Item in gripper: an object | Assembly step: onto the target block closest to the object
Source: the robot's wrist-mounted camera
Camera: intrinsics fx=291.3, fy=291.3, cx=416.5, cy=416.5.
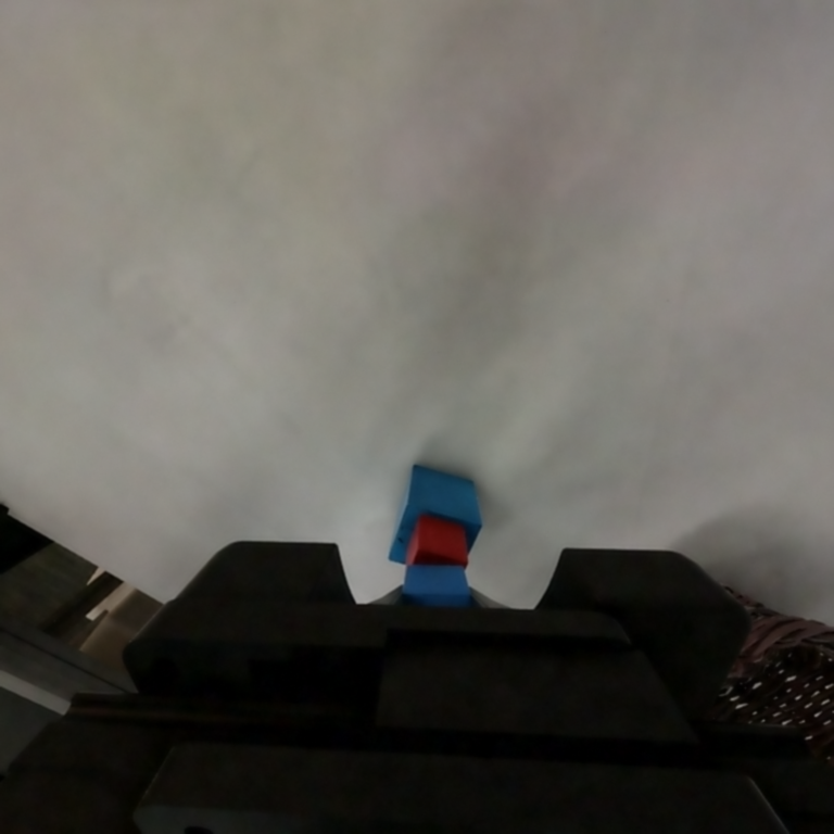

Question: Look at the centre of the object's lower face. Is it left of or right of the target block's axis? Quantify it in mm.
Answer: 0 mm
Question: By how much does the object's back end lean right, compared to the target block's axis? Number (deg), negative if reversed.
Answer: 1
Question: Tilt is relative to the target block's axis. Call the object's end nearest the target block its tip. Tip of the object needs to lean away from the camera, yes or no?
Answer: No
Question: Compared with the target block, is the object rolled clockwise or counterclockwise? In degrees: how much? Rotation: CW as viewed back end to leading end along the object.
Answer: 18° counterclockwise
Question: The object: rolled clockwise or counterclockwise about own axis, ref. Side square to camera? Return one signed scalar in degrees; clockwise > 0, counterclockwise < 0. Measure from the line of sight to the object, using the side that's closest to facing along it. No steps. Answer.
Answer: 1
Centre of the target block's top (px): (435, 575)
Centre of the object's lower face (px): (435, 593)
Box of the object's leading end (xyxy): [406, 564, 464, 624]
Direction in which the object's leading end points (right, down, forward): [0.05, 0.07, 1.00]
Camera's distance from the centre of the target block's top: 18.2 cm
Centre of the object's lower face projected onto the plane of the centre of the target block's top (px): (435, 575)
